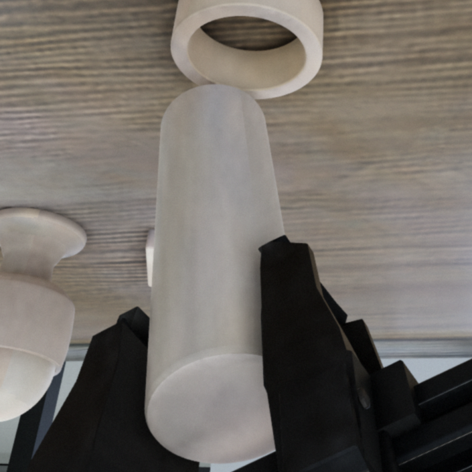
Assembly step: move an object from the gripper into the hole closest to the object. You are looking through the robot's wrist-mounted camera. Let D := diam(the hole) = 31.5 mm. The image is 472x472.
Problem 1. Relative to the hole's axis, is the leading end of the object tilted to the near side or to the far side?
far side

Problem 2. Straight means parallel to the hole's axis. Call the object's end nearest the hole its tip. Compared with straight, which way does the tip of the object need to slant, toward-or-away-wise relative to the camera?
Toward the camera

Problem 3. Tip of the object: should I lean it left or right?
Right.

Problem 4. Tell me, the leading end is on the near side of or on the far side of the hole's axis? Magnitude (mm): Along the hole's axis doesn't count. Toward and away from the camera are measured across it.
20 mm to the far side

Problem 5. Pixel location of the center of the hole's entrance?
(246, 56)

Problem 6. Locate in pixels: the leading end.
(213, 129)

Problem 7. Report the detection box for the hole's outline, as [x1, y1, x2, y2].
[187, 17, 305, 91]

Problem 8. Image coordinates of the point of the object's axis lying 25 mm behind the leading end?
(216, 183)

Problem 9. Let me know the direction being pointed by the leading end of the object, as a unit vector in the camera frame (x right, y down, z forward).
[-0.12, -0.46, 0.88]

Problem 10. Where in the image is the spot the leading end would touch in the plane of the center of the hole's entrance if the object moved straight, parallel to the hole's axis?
(217, 97)
